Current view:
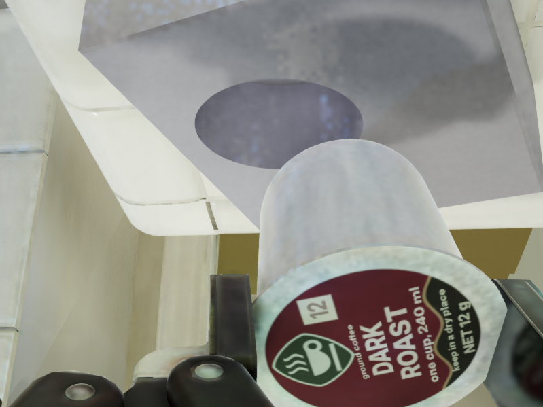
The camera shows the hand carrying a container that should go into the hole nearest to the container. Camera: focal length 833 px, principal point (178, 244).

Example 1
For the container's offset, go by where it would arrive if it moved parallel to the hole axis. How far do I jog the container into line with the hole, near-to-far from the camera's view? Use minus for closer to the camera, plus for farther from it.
+9.5 mm
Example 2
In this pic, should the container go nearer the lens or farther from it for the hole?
Farther
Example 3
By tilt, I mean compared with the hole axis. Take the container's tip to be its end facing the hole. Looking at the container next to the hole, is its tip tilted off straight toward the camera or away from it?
Its tip is tilted off away from the camera.
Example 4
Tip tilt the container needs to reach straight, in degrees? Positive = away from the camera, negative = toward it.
-25°
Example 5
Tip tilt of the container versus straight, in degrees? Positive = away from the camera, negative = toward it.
+25°
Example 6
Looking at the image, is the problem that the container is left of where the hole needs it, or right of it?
It's right of it.
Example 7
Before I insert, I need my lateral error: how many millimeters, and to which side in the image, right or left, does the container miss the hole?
15.5 mm, right
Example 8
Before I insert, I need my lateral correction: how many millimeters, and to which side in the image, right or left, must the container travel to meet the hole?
15.5 mm, left
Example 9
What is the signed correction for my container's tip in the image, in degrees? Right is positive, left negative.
6°
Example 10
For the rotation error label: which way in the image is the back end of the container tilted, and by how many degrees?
Right, 6°
